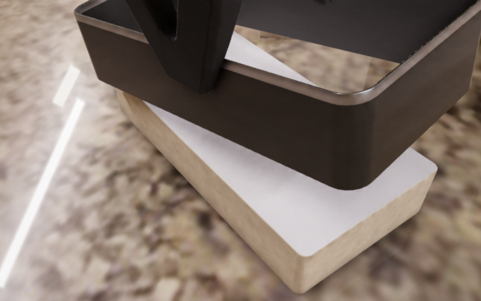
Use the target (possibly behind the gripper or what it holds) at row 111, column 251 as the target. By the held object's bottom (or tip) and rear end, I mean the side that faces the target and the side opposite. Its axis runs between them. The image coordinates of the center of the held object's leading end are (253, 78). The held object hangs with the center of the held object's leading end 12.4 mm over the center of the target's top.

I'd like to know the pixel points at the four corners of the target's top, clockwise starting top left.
(107, 68), (220, 19), (444, 168), (303, 262)
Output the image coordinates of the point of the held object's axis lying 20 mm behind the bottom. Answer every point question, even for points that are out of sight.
(244, 13)
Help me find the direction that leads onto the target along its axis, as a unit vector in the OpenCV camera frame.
[0.08, 0.66, 0.75]
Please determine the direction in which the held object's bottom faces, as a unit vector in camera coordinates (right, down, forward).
[0.21, 0.74, 0.64]
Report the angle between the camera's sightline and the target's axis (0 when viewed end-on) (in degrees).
50°
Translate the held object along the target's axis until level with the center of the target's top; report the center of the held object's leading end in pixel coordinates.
(252, 111)
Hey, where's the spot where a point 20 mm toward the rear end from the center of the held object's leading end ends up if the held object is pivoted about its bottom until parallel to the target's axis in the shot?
(254, 16)
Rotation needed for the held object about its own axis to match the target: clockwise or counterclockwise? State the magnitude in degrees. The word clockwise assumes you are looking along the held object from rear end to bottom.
clockwise, 9°
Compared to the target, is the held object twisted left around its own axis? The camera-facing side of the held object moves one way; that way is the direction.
no
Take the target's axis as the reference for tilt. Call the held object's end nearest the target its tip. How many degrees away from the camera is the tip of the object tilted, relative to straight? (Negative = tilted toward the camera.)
-6°
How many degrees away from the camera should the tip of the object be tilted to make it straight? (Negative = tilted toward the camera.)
6°
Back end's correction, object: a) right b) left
a
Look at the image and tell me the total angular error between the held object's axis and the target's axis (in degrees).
10°
